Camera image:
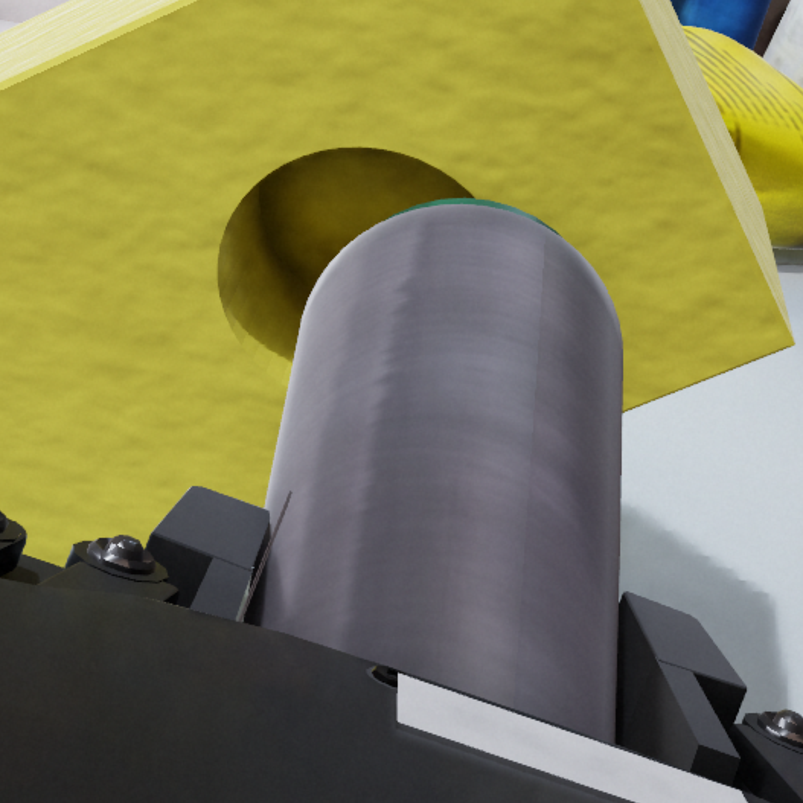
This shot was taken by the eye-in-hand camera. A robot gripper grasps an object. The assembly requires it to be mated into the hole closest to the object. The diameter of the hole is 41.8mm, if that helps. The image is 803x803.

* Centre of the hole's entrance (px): (365, 284)
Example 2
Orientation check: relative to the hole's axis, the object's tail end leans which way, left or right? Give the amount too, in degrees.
1° right
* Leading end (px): (464, 329)
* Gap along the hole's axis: 27 mm
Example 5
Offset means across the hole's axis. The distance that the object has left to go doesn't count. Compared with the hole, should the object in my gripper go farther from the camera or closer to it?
It should go farther from the camera.
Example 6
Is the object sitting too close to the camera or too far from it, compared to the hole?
Too close
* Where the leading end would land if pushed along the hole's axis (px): (479, 239)
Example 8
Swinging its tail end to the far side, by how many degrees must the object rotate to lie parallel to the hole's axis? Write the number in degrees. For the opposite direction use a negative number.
6
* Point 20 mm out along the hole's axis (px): (344, 351)
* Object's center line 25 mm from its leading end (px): (455, 416)
